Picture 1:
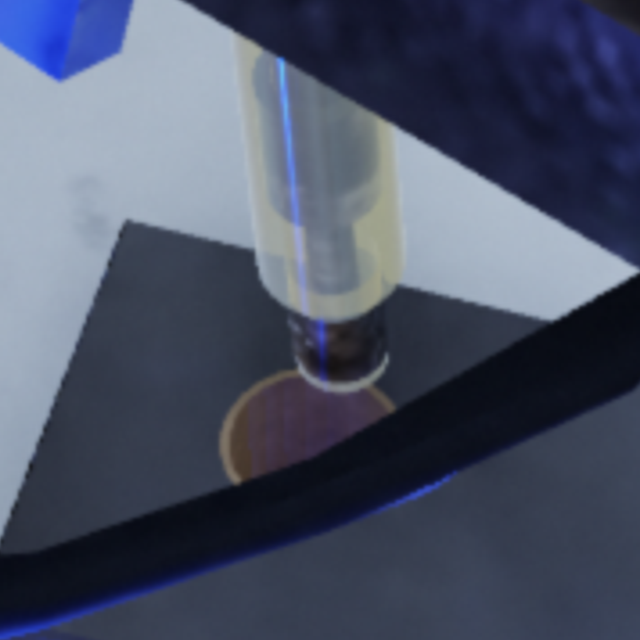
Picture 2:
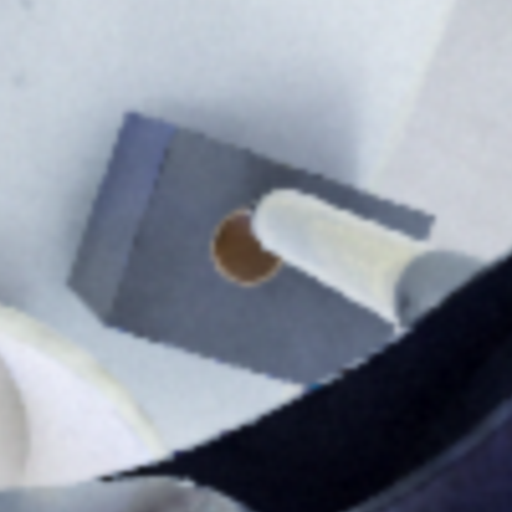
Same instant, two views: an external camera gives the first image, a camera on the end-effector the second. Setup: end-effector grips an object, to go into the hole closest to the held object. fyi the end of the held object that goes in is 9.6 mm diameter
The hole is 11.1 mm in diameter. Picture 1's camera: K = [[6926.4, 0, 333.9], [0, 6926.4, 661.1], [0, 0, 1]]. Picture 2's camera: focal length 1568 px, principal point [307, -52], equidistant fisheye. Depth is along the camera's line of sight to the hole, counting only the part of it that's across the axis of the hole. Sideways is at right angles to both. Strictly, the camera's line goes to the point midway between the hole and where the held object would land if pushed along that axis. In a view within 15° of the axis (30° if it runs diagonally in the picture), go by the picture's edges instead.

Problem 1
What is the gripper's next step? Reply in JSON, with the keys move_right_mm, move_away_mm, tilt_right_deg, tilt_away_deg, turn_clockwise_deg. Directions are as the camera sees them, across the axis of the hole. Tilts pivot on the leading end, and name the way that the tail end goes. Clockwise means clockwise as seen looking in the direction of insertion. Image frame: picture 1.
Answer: {"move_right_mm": -2.1, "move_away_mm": -5.6, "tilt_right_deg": 3, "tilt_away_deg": 0, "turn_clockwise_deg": 0}
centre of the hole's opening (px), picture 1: [313, 443]
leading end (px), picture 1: [342, 355]
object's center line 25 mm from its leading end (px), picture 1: [318, 128]
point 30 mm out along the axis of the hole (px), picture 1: [305, 174]
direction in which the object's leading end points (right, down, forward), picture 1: [0.06, 0.53, 0.84]
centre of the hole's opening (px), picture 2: [249, 246]
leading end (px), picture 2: [267, 212]
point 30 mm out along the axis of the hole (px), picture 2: [308, 277]
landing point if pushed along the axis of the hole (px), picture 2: [263, 211]
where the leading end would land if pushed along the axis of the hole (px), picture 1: [342, 372]
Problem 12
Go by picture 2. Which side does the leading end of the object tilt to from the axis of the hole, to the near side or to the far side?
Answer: far side
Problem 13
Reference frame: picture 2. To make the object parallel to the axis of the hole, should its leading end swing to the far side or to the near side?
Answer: near side
